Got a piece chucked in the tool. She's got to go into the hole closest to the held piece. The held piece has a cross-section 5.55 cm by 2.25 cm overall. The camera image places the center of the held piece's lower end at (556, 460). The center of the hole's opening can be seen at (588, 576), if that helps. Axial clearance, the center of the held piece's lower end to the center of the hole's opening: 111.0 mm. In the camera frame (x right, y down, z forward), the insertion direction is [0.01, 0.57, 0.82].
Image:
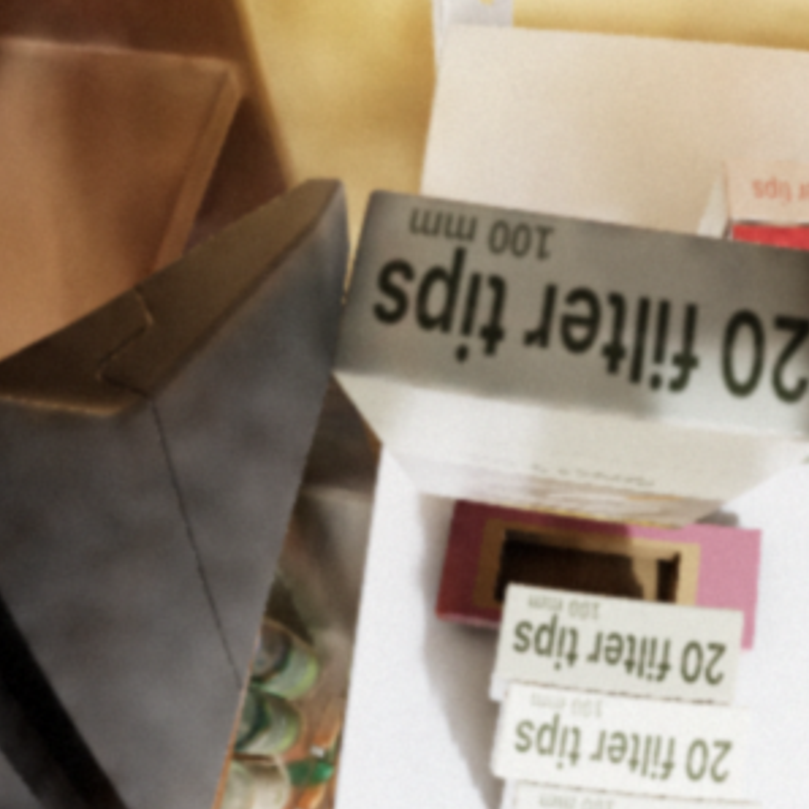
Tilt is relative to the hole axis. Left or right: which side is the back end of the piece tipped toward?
Left

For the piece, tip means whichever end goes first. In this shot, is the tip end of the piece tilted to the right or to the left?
It's tilted to the right.

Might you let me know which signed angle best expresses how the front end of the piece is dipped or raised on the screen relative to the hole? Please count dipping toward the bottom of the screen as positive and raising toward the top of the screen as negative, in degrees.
-8°

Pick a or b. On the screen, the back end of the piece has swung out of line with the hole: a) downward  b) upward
a

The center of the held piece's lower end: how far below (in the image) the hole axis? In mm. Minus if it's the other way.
-5

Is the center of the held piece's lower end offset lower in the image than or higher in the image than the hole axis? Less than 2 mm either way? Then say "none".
Higher

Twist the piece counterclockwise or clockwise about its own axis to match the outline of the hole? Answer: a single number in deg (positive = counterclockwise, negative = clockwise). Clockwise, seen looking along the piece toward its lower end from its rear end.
1

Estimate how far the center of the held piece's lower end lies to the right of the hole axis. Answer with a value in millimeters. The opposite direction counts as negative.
-17

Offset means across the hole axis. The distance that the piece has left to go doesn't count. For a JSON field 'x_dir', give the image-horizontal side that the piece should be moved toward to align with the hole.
right
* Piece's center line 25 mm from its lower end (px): (562, 439)
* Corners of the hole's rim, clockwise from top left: (504, 528), (681, 550), (673, 623), (492, 600)
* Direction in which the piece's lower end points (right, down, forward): [0.03, 0.45, 0.89]
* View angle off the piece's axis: 10°
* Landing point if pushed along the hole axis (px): (532, 563)
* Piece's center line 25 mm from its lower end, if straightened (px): (565, 420)
